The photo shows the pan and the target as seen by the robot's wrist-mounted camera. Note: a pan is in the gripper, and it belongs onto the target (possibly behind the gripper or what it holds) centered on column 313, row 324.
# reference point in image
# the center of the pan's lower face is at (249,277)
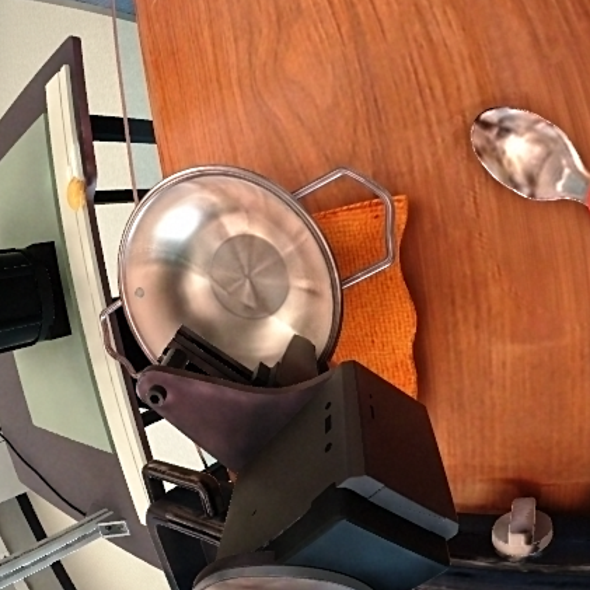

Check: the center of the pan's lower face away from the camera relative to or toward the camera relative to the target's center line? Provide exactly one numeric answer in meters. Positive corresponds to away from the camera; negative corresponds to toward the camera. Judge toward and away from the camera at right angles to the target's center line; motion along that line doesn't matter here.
+0.0065
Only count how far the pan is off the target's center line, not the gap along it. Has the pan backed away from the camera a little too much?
Yes
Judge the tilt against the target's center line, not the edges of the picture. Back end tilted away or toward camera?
toward
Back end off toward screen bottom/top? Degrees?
Toward screen bottom, 9°
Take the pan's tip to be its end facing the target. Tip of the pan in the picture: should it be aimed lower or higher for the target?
lower
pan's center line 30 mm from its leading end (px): (215,296)
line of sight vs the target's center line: 34°
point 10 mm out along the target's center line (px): (302,329)
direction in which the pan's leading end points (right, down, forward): [0.42, -0.25, 0.87]
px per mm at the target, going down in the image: 2.1
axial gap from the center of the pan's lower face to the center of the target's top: 0.0256 m
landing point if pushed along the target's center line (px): (282,269)
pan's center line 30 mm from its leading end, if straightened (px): (201,289)
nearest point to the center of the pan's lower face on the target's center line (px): (282,338)
